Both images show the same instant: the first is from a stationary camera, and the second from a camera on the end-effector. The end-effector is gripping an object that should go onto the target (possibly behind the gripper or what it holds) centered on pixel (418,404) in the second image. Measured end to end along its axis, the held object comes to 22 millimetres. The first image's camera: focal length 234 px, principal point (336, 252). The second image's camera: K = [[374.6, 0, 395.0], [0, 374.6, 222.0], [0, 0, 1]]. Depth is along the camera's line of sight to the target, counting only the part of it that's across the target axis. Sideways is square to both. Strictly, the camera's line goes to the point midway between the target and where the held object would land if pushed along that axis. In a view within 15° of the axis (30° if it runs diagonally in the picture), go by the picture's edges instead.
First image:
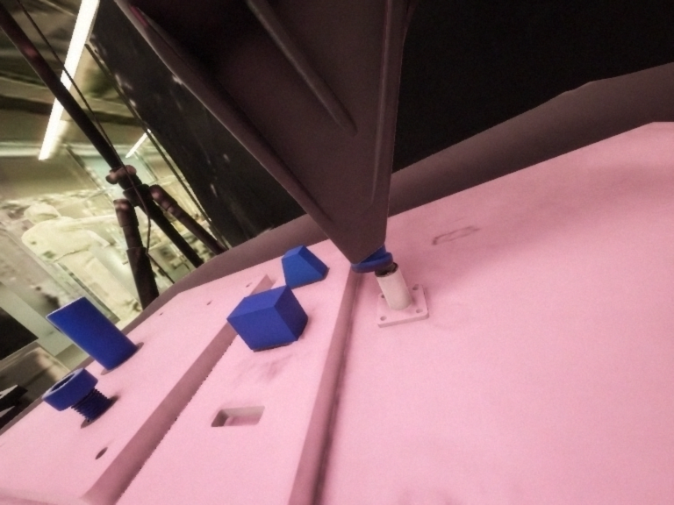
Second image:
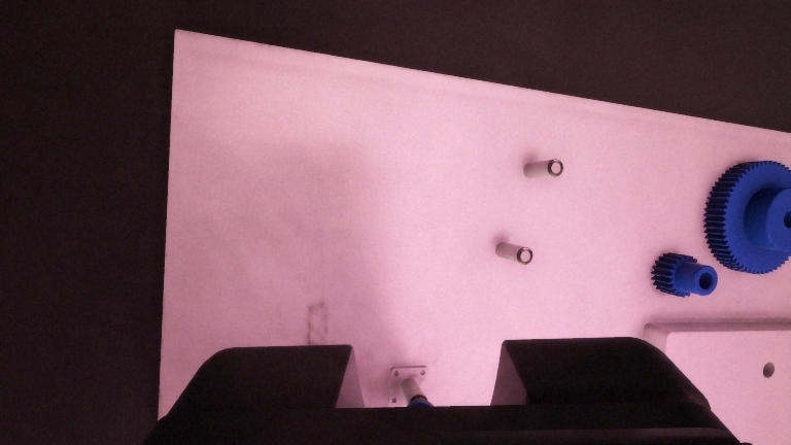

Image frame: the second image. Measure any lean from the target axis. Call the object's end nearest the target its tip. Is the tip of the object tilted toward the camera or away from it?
away

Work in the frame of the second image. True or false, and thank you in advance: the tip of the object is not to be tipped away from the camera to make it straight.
True

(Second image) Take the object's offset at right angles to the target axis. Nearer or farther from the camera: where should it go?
nearer

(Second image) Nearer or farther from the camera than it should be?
farther

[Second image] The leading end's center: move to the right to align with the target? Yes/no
Yes

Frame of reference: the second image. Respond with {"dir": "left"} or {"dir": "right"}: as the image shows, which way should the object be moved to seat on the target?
{"dir": "right"}

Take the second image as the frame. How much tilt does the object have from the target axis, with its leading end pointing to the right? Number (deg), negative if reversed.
10

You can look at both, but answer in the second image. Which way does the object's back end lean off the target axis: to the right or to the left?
Left
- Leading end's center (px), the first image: (372, 266)
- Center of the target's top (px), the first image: (385, 268)
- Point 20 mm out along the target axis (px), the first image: (363, 215)
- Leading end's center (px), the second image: (420, 416)
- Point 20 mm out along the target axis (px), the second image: (435, 434)
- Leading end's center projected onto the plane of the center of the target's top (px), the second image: (418, 413)
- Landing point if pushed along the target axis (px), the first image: (375, 271)

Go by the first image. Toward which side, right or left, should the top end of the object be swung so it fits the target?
left

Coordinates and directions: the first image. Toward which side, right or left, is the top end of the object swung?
right
